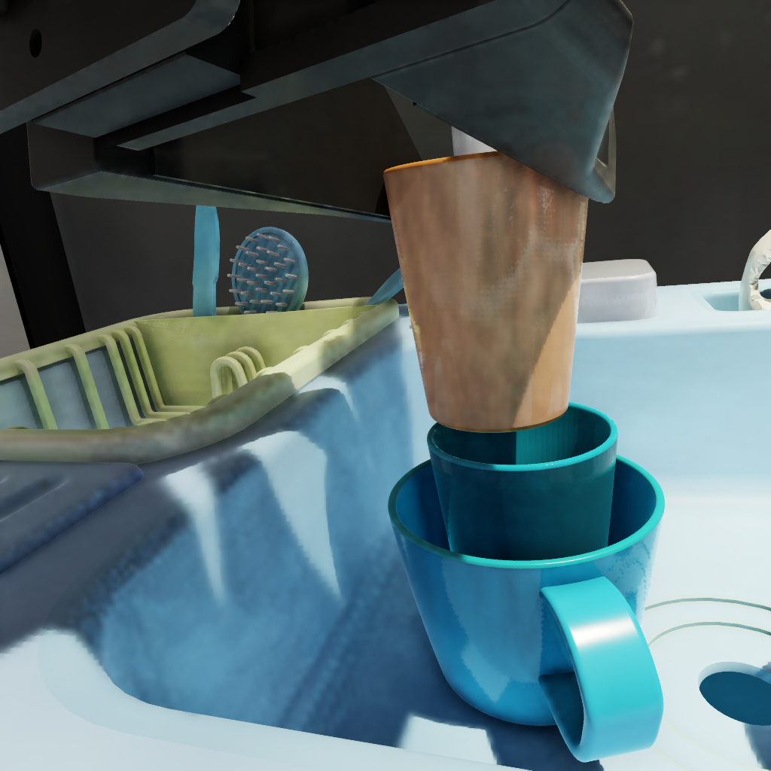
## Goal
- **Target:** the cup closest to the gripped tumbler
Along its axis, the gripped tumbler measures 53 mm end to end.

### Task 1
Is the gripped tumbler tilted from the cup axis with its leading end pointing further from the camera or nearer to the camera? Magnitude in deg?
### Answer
nearer, 1 degree
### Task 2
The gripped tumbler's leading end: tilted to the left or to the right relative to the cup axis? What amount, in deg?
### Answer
left, 1 degree
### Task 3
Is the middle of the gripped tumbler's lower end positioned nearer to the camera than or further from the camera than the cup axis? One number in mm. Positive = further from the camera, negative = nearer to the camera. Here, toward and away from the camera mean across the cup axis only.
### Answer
1.5
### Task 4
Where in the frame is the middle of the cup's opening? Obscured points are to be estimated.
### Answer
[519, 428]
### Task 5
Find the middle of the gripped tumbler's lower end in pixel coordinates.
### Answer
[497, 410]
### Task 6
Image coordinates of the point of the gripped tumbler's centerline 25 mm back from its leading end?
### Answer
[491, 298]
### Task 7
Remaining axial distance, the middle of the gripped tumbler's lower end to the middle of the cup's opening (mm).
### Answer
3.9 mm
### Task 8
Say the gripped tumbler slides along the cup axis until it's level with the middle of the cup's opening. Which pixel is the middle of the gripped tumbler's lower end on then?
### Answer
[498, 427]
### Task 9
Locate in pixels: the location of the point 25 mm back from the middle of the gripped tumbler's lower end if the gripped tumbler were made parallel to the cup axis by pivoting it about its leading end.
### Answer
[489, 299]
